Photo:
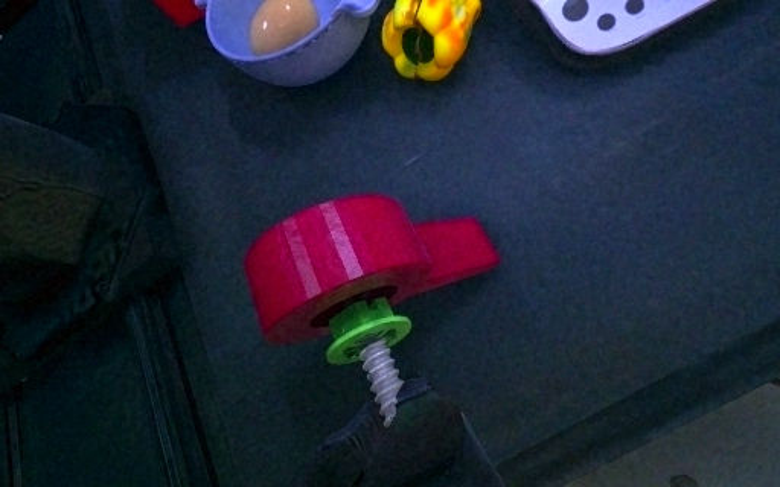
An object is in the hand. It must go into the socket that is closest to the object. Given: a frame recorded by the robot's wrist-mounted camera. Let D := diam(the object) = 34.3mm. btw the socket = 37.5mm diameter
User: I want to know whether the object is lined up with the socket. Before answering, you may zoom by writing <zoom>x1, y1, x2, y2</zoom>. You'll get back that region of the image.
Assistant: <zoom>260, 270, 430, 440</zoom>
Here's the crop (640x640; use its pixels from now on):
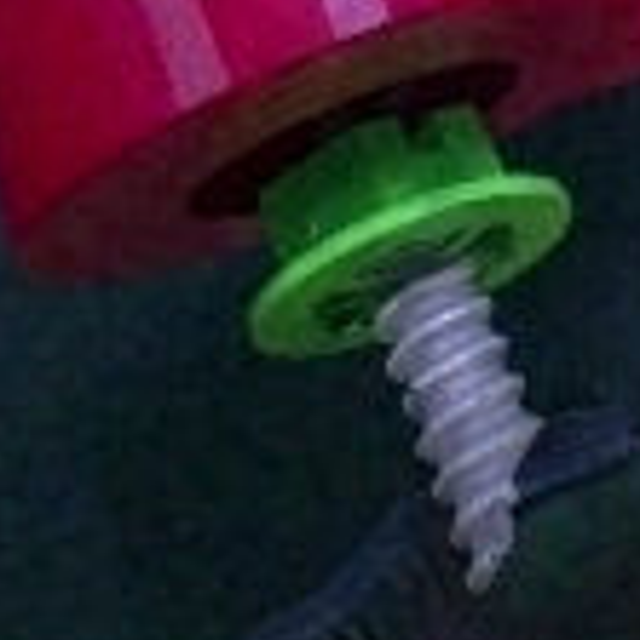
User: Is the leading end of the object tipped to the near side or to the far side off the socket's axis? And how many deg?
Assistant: Far side, 10°
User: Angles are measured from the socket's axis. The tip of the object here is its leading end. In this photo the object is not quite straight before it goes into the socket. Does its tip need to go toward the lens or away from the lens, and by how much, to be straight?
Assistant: Toward the lens, 10°
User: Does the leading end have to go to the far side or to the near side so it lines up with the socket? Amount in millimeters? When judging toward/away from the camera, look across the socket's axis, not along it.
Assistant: Hard to tell from this view: probably between 7.0 mm to the near side and 5.0 mm to the far side. A closer look or another angle would help.
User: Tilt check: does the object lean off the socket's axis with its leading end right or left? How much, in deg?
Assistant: Right, 1°
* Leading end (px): [375, 168]
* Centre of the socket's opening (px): [359, 143]
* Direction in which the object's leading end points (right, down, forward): [-0.39, -0.77, 0.50]
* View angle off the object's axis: 68°
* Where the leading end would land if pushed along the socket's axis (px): [365, 144]
